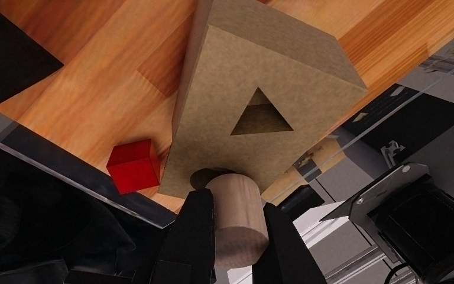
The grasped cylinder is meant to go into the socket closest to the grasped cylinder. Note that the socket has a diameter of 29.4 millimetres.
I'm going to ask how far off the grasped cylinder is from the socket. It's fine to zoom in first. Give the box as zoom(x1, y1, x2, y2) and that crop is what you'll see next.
zoom(170, 114, 340, 284)
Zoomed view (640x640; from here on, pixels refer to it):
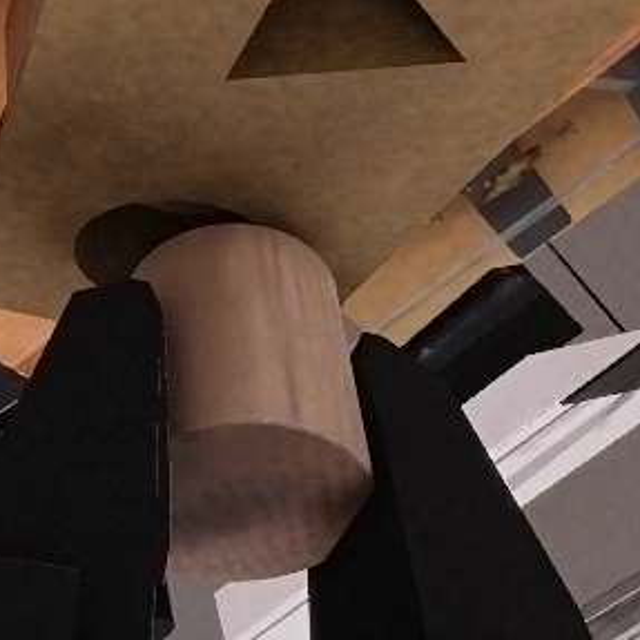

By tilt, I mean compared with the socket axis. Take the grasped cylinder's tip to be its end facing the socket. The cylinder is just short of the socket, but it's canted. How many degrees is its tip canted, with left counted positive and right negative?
+3°

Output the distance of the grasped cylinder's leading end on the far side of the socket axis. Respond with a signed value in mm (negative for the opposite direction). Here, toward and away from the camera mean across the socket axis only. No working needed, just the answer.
-1

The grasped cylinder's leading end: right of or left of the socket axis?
right

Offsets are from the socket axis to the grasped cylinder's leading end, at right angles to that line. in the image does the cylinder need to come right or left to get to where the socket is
left

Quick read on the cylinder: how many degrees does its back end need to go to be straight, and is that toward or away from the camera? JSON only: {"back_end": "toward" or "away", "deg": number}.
{"back_end": "away", "deg": 16}

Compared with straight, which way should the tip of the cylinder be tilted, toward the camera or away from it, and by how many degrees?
Toward the camera, 16°
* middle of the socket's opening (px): [177, 260]
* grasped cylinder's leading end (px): [231, 302]
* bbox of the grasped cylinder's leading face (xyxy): [126, 221, 336, 374]
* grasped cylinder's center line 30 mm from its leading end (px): [241, 509]
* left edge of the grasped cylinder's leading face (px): [125, 300]
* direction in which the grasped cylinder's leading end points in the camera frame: [-0.02, -0.53, 0.85]
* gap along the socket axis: 6 mm
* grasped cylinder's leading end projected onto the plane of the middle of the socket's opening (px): [232, 261]
